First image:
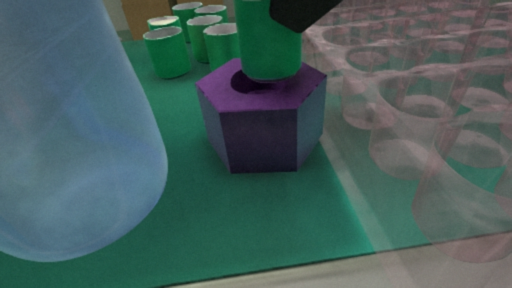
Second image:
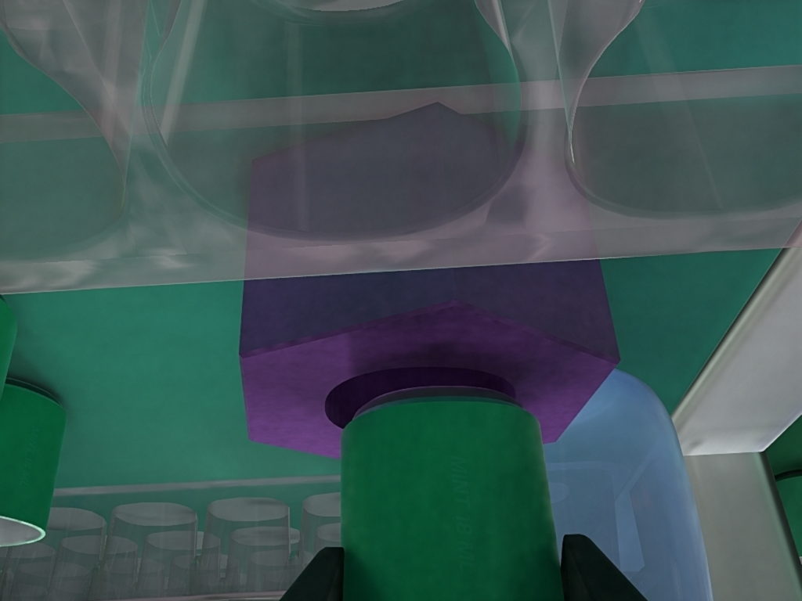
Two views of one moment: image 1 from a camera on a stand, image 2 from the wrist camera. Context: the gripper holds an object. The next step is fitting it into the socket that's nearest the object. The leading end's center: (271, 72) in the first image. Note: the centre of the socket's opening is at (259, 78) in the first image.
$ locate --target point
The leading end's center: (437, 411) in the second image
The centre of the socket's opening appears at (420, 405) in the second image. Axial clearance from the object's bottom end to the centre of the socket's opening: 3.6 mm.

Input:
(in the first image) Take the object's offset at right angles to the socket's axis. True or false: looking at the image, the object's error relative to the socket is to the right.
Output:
True

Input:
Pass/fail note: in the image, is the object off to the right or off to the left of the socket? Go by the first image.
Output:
Off to the right

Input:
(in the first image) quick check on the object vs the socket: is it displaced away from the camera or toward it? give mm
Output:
toward the camera, 1.9 mm

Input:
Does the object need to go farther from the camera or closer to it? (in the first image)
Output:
Farther from the camera, by 1.9 mm.
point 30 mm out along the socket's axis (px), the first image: (254, 14)
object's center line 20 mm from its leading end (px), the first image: (269, 30)
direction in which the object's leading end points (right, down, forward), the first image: [0.09, 0.77, 0.63]
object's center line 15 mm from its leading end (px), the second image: (444, 505)
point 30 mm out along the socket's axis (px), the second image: (431, 594)
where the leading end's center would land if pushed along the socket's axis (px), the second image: (435, 390)
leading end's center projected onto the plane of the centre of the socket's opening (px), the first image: (272, 79)

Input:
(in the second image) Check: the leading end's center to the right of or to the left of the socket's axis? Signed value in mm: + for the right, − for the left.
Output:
2.8

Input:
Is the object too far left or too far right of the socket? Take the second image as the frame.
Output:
right
